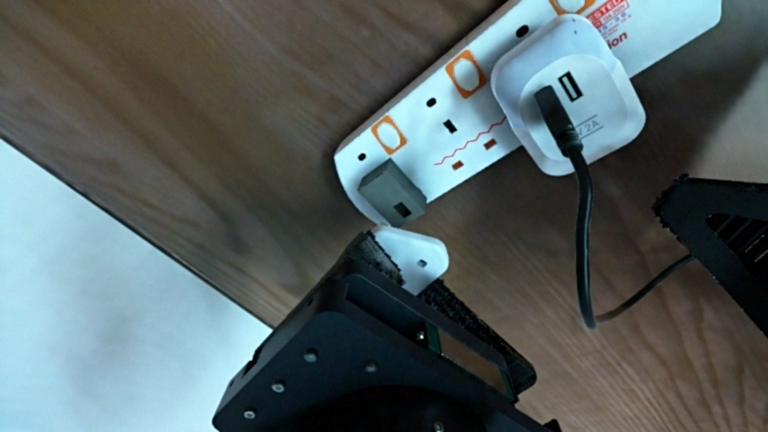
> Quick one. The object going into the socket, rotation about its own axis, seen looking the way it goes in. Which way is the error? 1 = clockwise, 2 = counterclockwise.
2
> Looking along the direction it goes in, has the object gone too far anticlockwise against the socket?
Yes
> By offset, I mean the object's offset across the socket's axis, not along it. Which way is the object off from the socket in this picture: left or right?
left
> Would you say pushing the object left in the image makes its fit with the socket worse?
Yes
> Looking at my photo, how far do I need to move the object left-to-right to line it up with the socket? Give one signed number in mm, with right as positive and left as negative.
+8.3 mm
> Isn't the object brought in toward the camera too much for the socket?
No
